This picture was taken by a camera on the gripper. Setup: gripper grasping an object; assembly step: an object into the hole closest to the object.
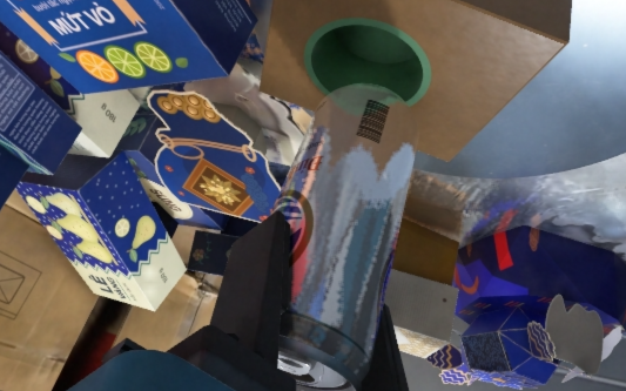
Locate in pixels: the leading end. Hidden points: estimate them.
[368, 120]
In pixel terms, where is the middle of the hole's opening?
[365, 70]
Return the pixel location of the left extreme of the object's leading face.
[324, 107]
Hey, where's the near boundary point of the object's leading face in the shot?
[380, 84]
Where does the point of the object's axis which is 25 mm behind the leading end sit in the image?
[357, 153]
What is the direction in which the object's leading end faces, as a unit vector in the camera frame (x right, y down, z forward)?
[0.29, -0.74, 0.60]
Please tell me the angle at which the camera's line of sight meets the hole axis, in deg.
48 deg
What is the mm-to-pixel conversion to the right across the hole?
2.0
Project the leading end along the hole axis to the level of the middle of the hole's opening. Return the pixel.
[374, 99]
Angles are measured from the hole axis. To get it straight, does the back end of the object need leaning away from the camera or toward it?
Away from the camera
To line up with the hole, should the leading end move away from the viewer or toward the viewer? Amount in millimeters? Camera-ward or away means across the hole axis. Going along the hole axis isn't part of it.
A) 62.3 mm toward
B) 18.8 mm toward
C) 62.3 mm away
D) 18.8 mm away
B
